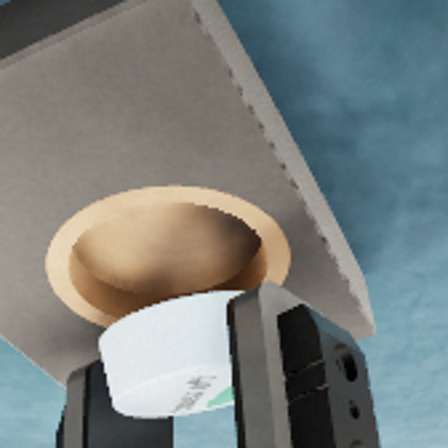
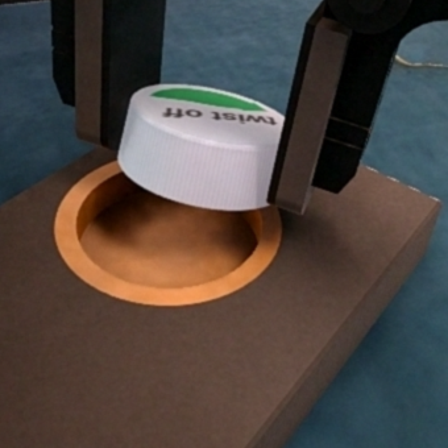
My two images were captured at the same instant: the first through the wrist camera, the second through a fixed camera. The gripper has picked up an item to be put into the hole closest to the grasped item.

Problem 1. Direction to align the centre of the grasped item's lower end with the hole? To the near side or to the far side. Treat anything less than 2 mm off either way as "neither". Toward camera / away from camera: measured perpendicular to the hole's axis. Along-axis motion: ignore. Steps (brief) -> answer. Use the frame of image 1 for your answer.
Image 1: leading end at (189, 327), hole at (168, 270)
Image 2: leading end at (202, 170), hole at (171, 219)
Let g be the gap along the axis, d the offset away from image 1's camera, and s the offset to the right in image 1
s ≈ 3.3 mm
In image 1 it looks 10.6 mm out along the axis: 0.79 g + 0.61 d - 0.01 s = 10.6
In image 2 it looks 5.9 mm across the axis (right is positive): 0.9 d - 0.44 s = 5.9
Solving: g = 7.2 mm, d = 8.2 mm
=> Near side
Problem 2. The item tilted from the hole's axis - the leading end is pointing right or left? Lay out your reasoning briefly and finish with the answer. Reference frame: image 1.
Leading end at (189, 327)
10 mm back along its center line: (201, 380)
If it were straight, that would be at (192, 375)
The difference has a component of 8.8 px right
At about 5.75 px/mm, that's 8.8 / 5.75 = 1.5 mm
Its tail end leans asin(1.5 / 10) = 9° that way, so its leading end points left
=> Left
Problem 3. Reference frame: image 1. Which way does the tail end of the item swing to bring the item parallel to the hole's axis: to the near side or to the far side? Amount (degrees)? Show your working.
If it were straight, the item would be seen about 57° from end-on
It's seen about 72° from end-on
Its tail end leans 72 - 57 = 15° to the far side, so its leading end points to the near side
=> Near side, 15 degrees
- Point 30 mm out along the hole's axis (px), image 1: (173, 422)
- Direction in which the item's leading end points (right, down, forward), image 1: [-0.17, -0.85, 0.50]
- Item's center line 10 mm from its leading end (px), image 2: (212, 123)
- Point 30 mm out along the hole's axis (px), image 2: (173, 87)
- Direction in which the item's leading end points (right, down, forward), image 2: [-0.24, 0.90, 0.37]
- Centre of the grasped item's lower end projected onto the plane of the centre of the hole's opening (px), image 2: (201, 197)
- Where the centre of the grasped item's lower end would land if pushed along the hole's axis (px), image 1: (188, 296)
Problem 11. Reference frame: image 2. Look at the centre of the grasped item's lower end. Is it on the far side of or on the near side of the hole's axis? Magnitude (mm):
Far side, 6.8 mm
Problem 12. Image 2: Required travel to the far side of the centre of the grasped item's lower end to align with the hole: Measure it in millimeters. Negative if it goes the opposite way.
-6.8
